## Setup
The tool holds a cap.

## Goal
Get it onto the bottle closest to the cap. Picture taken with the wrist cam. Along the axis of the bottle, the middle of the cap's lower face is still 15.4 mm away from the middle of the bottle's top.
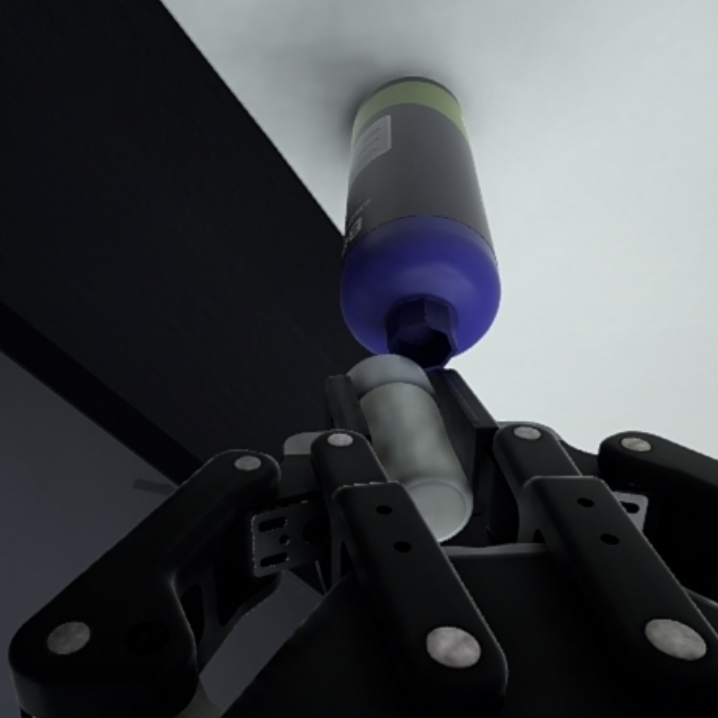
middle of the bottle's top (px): (422, 348)
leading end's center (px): (383, 394)
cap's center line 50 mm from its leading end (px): (427, 507)
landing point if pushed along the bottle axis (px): (383, 357)
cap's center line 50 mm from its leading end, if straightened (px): (383, 557)

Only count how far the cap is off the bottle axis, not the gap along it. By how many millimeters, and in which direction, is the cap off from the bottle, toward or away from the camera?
3.0 mm away from the camera

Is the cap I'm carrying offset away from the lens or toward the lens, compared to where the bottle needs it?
It's offset away from the lens.

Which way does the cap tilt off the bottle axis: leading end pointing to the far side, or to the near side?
far side

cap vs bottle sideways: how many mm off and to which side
11.0 mm, left

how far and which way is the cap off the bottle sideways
11.0 mm left

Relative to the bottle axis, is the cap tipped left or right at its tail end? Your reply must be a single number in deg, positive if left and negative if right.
-11

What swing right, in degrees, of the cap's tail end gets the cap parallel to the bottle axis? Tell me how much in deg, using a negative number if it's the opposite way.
-11
